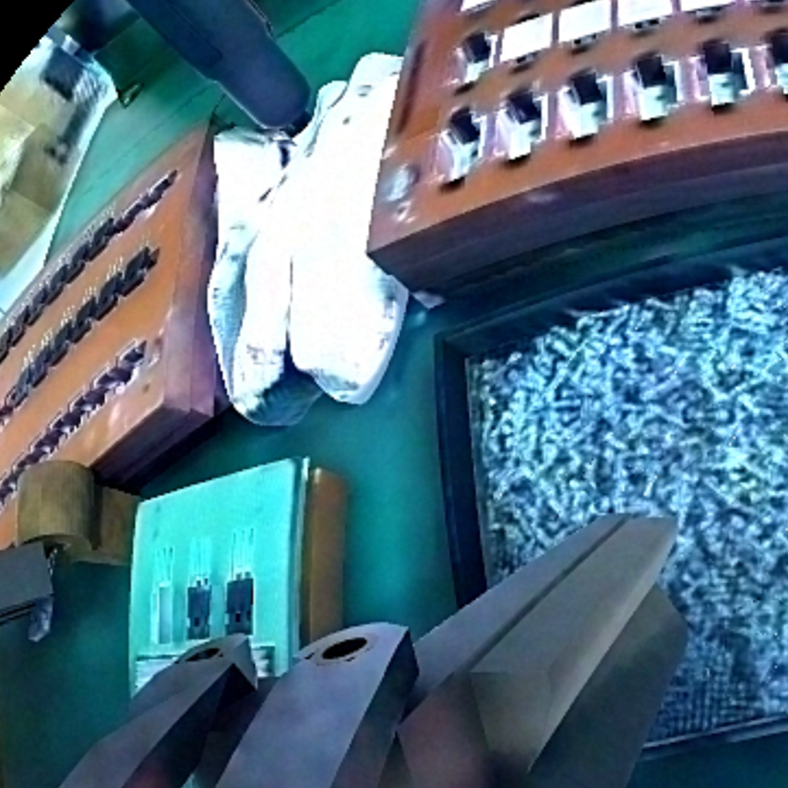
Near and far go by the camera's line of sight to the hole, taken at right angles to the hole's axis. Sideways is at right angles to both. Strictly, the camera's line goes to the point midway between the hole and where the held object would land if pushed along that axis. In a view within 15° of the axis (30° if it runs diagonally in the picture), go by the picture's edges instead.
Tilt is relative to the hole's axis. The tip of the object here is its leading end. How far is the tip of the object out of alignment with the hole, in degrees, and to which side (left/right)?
12 degrees, right
